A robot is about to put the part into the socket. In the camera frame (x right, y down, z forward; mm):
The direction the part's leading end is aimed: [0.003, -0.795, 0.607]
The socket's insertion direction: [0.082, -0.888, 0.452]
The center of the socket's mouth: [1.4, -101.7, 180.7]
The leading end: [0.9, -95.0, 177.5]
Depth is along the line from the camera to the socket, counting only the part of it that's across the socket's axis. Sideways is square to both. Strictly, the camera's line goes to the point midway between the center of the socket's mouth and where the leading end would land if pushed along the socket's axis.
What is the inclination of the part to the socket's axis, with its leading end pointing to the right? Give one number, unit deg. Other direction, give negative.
-3
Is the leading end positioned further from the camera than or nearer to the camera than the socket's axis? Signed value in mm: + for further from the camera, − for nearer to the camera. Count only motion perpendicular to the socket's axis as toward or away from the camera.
+0.2
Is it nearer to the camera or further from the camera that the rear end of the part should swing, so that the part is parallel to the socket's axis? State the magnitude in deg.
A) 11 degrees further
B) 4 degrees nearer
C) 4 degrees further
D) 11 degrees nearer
A
